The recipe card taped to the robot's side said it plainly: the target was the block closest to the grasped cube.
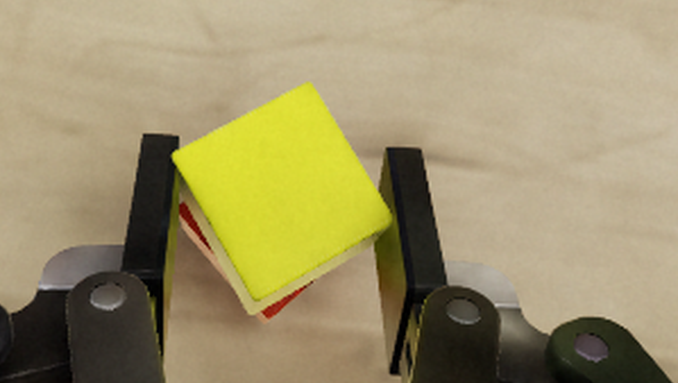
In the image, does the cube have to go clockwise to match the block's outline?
No.
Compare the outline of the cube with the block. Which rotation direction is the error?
Clockwise
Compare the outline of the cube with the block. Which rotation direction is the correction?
Counterclockwise
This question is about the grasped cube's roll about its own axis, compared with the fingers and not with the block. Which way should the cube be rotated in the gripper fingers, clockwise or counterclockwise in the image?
Clockwise
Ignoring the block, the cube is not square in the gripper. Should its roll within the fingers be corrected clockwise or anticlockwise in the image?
Clockwise
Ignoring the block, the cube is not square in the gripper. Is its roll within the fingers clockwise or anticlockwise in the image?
Anticlockwise
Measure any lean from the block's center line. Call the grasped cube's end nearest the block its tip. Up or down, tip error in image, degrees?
Down 2°
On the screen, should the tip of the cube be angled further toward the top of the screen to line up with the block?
Yes
